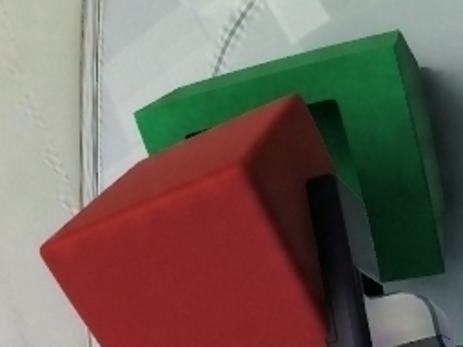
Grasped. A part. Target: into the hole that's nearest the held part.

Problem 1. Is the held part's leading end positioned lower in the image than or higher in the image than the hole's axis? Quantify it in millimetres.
higher, 9 mm
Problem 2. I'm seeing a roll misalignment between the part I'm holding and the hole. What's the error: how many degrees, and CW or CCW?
9° CCW
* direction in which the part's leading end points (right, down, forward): [0.21, -0.44, 0.87]
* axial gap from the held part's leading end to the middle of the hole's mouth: 32 mm
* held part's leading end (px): [256, 211]
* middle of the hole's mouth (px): [279, 193]
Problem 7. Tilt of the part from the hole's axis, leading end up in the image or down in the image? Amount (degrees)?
up, 1 degree
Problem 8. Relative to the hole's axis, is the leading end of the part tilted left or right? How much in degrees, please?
left, 1 degree
